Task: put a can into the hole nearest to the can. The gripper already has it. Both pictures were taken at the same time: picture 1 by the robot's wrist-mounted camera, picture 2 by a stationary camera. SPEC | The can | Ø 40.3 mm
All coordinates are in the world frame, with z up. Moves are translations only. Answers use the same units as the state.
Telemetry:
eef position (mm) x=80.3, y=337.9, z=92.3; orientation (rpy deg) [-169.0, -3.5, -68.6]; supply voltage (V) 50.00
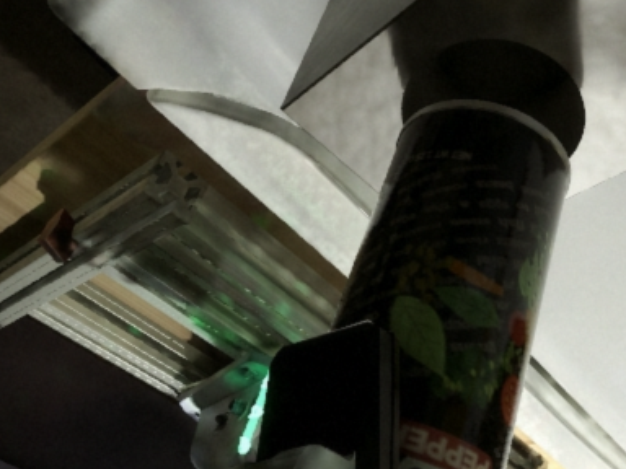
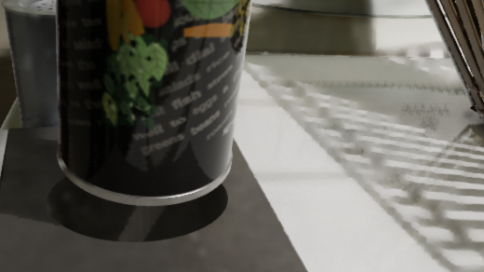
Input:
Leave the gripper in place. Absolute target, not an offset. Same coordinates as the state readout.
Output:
x=80.3, y=337.9, z=92.3
